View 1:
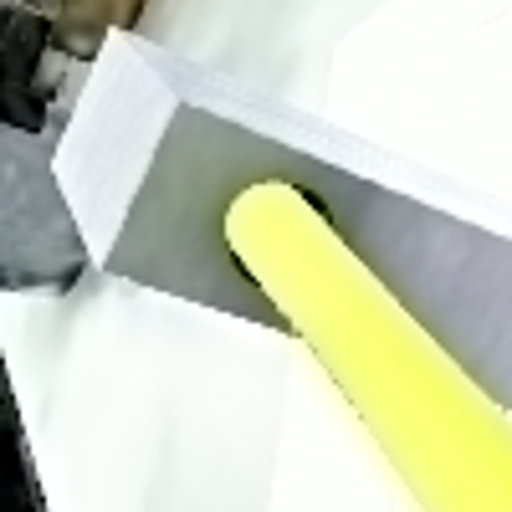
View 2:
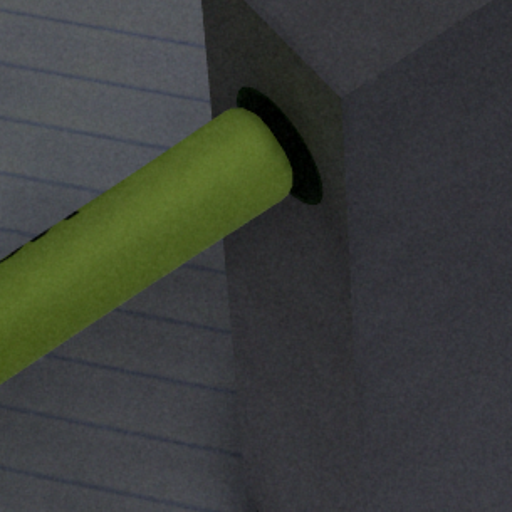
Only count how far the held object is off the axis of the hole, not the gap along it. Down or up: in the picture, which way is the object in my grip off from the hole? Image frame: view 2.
up
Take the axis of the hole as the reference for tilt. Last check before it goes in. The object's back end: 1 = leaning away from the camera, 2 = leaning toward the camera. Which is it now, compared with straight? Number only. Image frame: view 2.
1
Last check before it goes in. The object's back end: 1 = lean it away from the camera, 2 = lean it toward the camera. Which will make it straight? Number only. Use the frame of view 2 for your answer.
2
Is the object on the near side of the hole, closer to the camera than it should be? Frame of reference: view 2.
Yes
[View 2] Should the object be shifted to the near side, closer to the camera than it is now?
No
